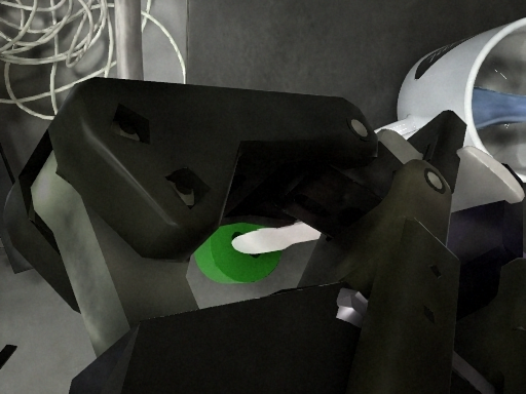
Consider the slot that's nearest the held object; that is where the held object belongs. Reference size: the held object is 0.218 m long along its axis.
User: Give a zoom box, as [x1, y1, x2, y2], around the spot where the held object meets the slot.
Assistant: [170, 190, 280, 300]
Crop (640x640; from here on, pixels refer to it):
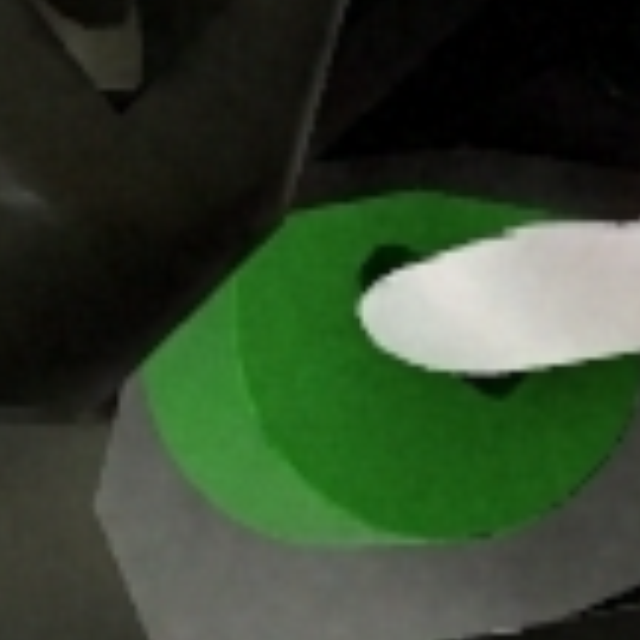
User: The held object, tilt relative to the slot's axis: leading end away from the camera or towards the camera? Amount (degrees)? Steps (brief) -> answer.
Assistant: If it were straight, the held object would be seen about 16° from end-on
It's seen about 16° from end-on
Its back end leans 16 - 16 = 0°
Final answer: 0°
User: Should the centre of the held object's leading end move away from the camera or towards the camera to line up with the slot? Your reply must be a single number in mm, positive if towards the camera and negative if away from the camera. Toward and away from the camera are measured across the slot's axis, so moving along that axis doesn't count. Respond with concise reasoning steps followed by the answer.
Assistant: Leading end at [383, 338], slot at [446, 317]
Gap along the axis ≈ 2.2 mm
Pushed straight in, it lands at [378, 339]
Its miss has a component of 71.6 px towards the camera
Scale that way ≈ 9.51 px/mm
Offset = 71.6 / 9.51 = 7.5 mm
Final answer: -7.5
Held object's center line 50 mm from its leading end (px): [539, 292]
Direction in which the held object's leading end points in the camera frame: [-0.31, 0.16, 0.94]
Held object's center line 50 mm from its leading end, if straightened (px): [538, 296]
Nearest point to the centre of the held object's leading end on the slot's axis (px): [452, 315]
